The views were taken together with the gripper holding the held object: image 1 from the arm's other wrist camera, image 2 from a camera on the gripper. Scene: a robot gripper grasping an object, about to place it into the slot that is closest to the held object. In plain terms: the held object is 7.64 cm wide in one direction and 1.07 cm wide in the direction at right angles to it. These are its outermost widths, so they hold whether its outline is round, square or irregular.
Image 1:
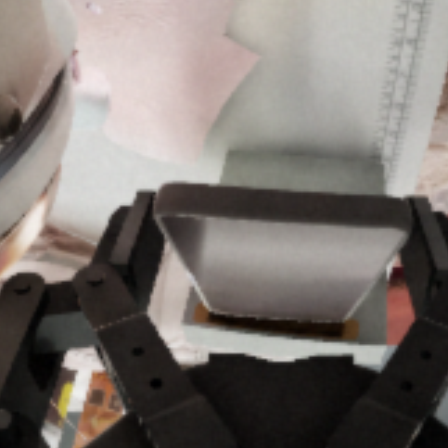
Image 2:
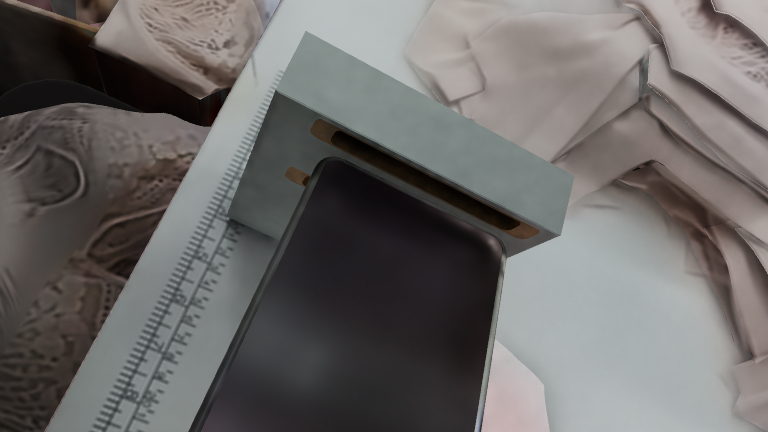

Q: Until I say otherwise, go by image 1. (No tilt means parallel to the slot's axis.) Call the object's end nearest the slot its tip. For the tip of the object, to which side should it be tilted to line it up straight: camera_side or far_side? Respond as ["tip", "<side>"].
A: ["tip", "camera_side"]
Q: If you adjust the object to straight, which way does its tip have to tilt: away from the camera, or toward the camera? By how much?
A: Toward the camera, 17 degrees
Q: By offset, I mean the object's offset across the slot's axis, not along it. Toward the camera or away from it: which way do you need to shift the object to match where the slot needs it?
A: Toward
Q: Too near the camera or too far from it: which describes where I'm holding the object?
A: Too far from it.
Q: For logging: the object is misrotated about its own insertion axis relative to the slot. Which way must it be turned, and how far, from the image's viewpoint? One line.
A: clockwise 3 degrees
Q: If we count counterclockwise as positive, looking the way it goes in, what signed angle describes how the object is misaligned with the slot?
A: 3°
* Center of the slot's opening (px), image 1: (275, 322)
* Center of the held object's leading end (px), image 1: (278, 310)
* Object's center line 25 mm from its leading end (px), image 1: (278, 301)
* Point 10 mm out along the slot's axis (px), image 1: (275, 314)
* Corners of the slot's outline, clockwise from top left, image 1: (210, 304), (345, 319), (344, 337), (206, 321)
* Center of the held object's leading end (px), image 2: (414, 201)
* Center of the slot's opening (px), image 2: (427, 183)
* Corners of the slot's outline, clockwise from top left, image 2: (337, 129), (523, 223), (506, 231), (328, 142)
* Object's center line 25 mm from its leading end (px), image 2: (399, 253)
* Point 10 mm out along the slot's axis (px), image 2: (418, 206)
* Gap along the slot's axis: 6.9 mm
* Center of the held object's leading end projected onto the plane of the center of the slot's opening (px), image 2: (420, 186)
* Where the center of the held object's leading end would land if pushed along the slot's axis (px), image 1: (278, 316)
